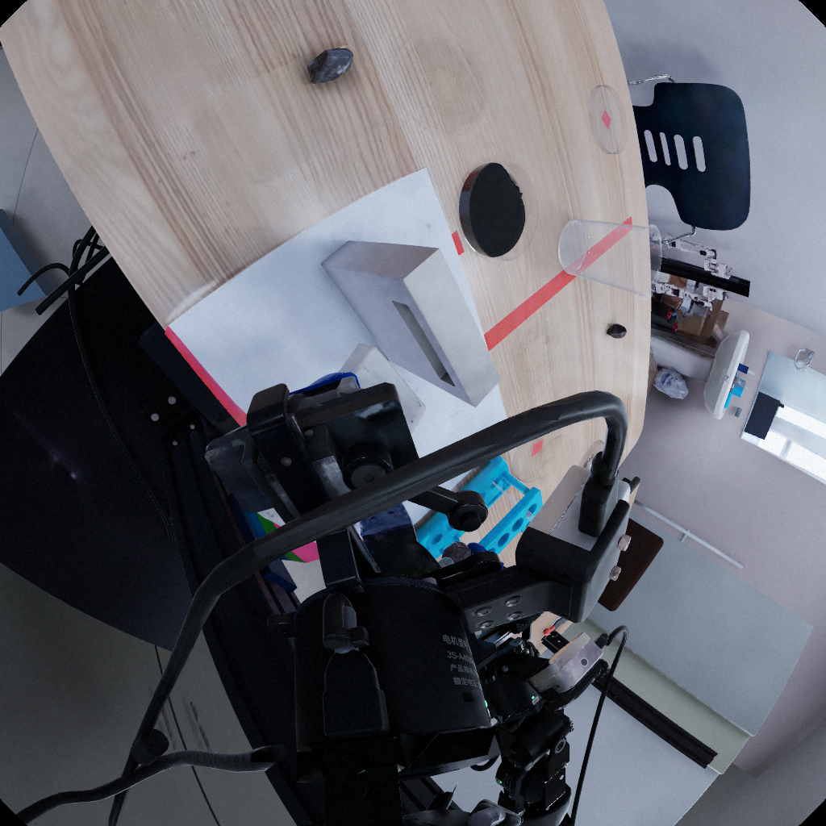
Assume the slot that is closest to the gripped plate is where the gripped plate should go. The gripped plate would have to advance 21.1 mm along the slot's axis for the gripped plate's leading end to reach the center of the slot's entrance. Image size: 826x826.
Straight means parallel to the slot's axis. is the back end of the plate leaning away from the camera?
no
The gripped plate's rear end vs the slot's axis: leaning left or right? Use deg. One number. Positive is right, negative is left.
10.9
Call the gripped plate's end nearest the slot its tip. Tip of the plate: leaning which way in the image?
Left
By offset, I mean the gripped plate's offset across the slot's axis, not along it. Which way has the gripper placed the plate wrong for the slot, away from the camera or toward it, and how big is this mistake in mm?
Away from the camera, 11.4 mm.
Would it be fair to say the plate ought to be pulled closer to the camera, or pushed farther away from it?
pulled
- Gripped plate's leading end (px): (397, 376)
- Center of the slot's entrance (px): (425, 346)
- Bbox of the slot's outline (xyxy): [390, 300, 456, 387]
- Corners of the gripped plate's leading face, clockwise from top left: (360, 341), (376, 343), (428, 407), (413, 403)
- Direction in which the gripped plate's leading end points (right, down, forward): [0.51, -0.82, 0.27]
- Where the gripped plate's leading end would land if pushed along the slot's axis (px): (422, 351)
